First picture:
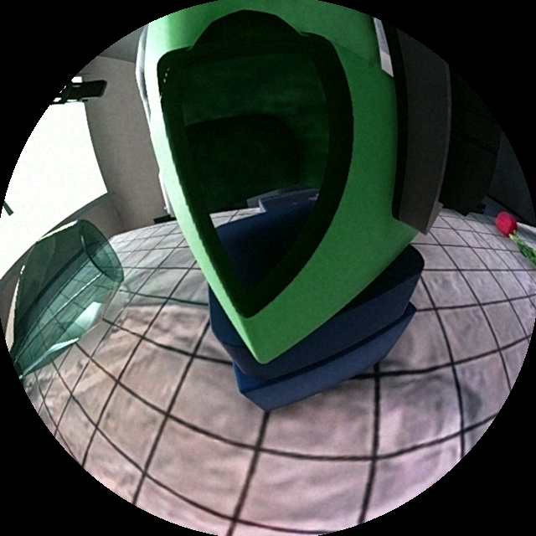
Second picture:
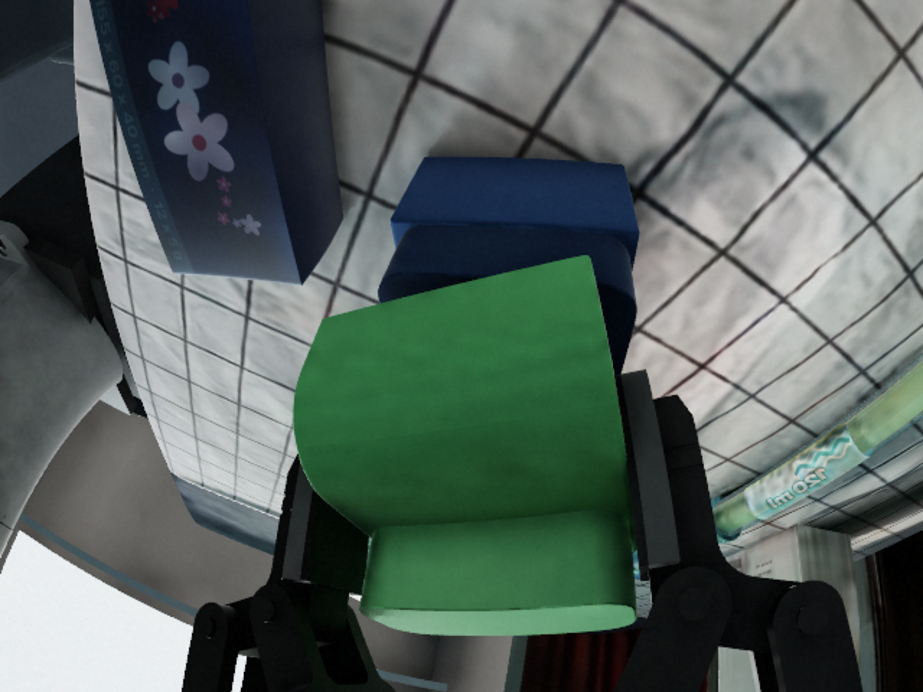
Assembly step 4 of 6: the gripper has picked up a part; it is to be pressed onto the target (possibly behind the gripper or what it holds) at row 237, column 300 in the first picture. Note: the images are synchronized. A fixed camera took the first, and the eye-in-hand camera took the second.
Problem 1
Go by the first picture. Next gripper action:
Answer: Tilt the part's tail end 4° left and 4° away from the camera, pivoting on its leading end. Twist it 17° clockwise, as seen from its tail end. Shift the part 2 mm right and 3 mm towards the camera. Then slide it straight on.
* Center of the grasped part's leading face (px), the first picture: (292, 222)
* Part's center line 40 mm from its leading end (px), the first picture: (283, 88)
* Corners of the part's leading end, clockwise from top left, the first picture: (179, 224), (300, 182), (418, 233), (261, 367)
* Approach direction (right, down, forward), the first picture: [0.17, 0.78, 0.61]
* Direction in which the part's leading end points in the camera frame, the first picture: [0.10, 0.73, 0.67]
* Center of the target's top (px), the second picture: (504, 368)
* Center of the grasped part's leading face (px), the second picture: (488, 380)
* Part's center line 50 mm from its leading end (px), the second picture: (474, 574)
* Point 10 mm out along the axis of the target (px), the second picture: (500, 399)
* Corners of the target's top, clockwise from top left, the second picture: (369, 270), (645, 287), (602, 439), (409, 420)
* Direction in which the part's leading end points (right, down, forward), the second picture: [0.08, -0.71, 0.70]
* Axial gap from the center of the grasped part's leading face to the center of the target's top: 4 mm
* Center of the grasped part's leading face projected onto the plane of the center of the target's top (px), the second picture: (490, 368)
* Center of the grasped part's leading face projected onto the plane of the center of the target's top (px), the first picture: (294, 233)
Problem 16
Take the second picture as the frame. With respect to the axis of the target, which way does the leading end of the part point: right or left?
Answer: Left
